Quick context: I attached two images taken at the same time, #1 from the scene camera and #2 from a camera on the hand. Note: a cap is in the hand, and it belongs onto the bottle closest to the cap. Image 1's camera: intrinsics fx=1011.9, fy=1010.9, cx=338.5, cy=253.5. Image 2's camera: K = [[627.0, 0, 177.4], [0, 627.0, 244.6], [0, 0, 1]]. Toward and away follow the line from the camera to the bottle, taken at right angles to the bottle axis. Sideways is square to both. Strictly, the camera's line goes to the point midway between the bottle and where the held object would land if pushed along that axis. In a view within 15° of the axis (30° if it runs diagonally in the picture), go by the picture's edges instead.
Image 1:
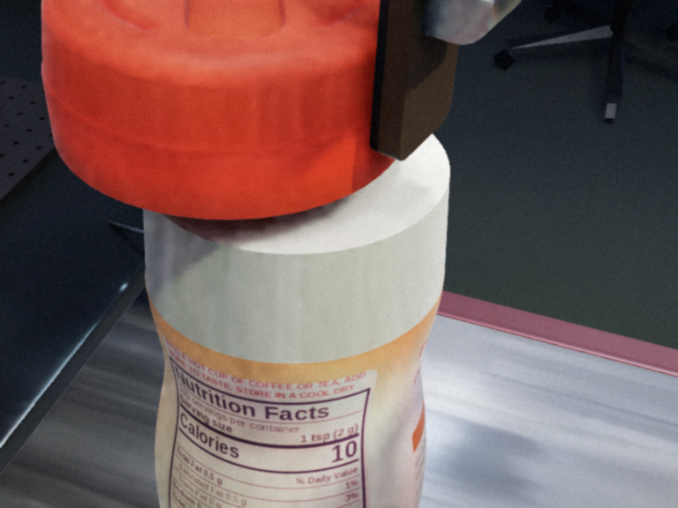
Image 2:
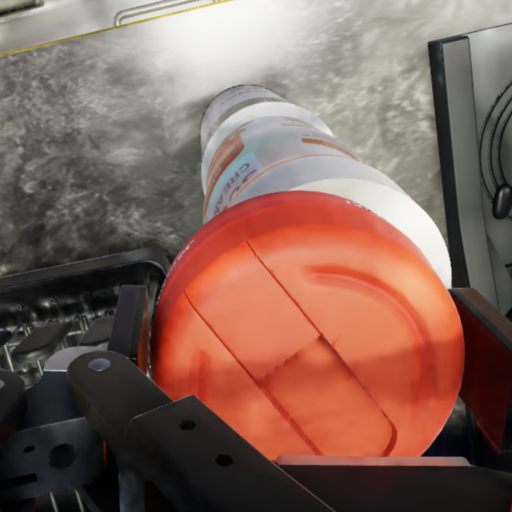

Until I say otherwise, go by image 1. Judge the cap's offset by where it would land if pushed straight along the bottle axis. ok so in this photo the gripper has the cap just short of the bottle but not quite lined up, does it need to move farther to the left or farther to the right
farther to the right

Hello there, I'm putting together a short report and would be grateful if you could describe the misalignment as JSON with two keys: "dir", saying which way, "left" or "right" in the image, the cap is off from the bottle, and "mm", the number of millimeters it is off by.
{"dir": "left", "mm": 14}

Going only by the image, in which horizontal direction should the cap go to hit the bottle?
Rightward

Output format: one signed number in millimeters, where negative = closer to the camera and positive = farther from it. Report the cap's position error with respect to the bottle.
3
